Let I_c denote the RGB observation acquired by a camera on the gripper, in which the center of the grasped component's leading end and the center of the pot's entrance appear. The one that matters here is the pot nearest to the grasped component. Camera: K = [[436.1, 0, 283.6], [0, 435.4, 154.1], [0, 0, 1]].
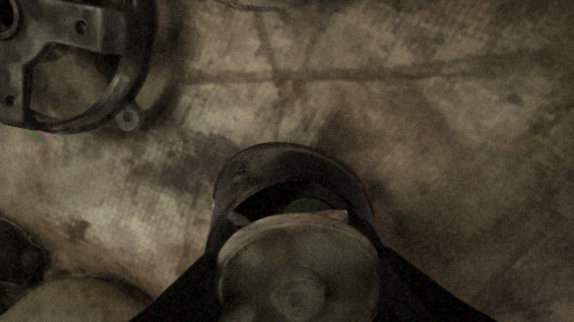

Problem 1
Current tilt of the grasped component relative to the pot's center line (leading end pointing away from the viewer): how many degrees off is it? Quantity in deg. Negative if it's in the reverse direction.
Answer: -0.5

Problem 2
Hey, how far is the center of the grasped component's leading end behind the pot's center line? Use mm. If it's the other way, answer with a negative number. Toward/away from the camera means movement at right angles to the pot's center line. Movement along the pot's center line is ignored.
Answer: -24.5

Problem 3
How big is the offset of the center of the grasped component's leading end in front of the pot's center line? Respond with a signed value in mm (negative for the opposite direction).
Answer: 24.5

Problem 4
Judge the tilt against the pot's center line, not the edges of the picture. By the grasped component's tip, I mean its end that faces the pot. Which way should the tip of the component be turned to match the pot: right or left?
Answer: Right

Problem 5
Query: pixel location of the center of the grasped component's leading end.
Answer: (297, 279)

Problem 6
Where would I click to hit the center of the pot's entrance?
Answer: (298, 271)

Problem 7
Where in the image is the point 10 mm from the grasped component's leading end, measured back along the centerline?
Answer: (299, 306)

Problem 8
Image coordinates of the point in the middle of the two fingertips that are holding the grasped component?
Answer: (297, 268)

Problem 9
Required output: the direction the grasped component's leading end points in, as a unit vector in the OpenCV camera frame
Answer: [-0.03, -0.41, 0.91]

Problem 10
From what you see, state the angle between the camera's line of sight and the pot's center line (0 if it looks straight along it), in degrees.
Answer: 36.6

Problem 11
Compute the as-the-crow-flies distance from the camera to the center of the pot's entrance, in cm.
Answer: 16.4 cm

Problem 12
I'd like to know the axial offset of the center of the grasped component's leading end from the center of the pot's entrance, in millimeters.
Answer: 36.3

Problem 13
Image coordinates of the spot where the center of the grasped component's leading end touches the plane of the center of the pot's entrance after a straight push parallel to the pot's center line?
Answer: (317, 215)
